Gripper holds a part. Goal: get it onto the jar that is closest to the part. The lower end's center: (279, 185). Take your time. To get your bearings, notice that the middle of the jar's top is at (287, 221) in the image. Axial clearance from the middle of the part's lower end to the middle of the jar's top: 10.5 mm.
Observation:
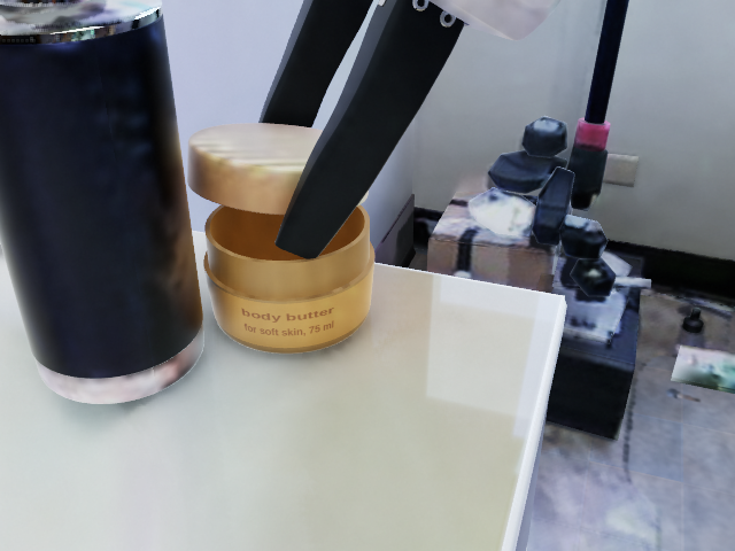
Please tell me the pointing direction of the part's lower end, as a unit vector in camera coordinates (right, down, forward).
[-0.11, 0.92, 0.39]
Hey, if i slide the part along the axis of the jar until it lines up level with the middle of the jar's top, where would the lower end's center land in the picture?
(280, 209)
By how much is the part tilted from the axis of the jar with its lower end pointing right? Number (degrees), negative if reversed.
-7
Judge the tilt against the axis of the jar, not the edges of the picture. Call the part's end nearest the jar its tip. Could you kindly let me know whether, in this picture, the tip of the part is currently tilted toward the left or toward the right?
The tip is tilted toward the left.
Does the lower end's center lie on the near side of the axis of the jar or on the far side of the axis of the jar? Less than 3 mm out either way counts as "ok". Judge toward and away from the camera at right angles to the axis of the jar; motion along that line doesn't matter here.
far side
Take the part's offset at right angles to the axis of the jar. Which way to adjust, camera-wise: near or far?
Near.
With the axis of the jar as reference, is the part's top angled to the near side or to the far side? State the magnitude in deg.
far side, 8°
